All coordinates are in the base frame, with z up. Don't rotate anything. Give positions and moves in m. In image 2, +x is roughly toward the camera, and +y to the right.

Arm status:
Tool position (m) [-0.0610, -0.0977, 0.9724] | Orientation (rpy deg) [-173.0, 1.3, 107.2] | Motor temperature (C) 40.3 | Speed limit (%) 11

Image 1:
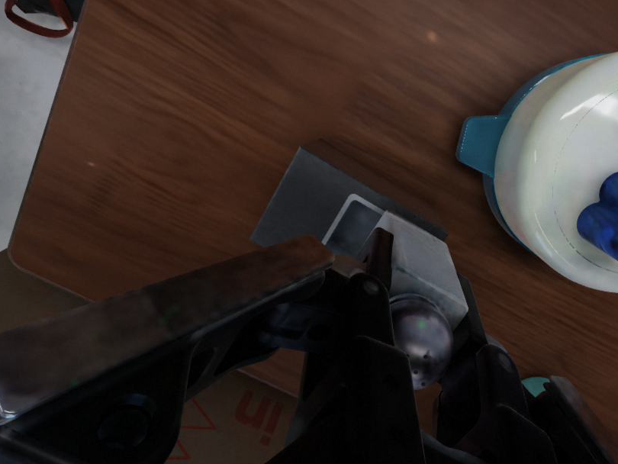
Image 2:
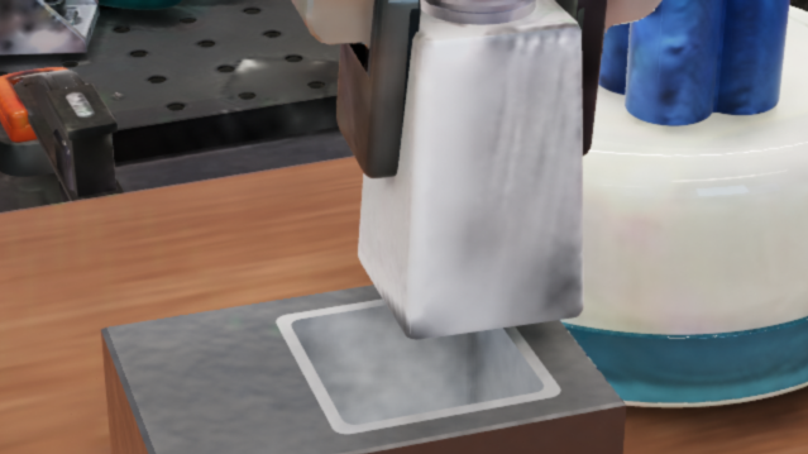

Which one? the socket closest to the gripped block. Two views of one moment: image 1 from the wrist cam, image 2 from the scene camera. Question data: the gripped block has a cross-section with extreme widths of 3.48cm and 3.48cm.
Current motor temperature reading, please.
40.3 C
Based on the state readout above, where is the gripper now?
[-0.0610, -0.0977, 0.9724]
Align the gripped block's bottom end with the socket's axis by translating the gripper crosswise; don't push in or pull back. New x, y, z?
[-0.0491, -0.1079, 0.9724]
